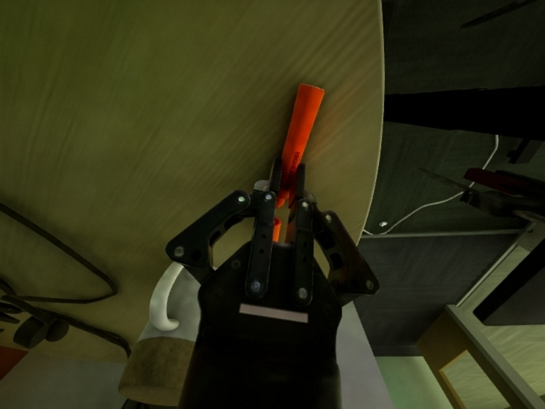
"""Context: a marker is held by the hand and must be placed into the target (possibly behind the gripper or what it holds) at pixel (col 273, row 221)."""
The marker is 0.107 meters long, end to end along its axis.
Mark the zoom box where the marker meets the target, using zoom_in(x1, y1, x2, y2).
zoom_in(210, 150, 310, 250)
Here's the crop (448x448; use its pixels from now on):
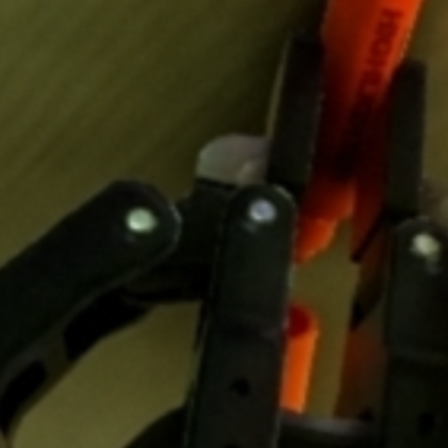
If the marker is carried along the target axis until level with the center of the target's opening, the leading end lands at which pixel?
(287, 316)
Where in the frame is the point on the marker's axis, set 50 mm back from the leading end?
(355, 63)
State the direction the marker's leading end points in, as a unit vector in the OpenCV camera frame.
[-0.23, 0.81, 0.53]
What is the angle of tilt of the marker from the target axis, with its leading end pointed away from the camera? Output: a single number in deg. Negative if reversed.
1
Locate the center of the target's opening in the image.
(285, 320)
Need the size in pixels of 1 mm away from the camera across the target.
2.5
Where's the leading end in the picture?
(294, 267)
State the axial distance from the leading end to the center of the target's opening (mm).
14.5 mm
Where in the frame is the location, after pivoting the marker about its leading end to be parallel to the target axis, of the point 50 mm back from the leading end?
(326, 56)
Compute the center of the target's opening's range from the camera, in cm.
18.0 cm
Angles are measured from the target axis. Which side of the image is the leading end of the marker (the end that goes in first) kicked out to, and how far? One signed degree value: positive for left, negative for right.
7°
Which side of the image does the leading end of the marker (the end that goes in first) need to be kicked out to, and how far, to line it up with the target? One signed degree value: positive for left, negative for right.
-7°
